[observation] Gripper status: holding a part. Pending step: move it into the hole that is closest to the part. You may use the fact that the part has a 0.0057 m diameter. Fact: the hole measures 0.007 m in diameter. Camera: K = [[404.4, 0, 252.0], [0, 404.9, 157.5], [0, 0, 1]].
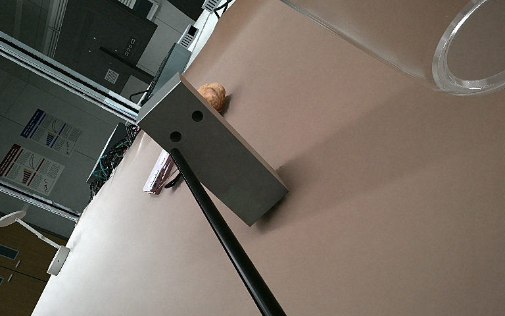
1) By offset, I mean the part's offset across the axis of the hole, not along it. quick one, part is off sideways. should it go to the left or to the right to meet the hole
to the right
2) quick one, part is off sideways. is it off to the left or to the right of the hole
to the left
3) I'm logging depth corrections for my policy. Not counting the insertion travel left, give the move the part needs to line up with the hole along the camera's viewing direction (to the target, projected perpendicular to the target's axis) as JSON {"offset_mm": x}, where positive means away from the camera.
{"offset_mm": -1.4}
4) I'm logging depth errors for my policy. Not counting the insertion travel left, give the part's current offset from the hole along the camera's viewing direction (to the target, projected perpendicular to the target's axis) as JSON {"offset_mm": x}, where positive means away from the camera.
{"offset_mm": 1.4}
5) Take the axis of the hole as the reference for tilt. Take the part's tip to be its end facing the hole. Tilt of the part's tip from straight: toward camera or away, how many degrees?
Toward, 3°
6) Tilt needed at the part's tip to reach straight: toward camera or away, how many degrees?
Away, 3°
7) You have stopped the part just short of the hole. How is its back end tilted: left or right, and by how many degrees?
Right, 10°
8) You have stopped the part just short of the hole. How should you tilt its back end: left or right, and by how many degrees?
Left, 10°
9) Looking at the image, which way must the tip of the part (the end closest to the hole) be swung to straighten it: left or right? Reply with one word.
right
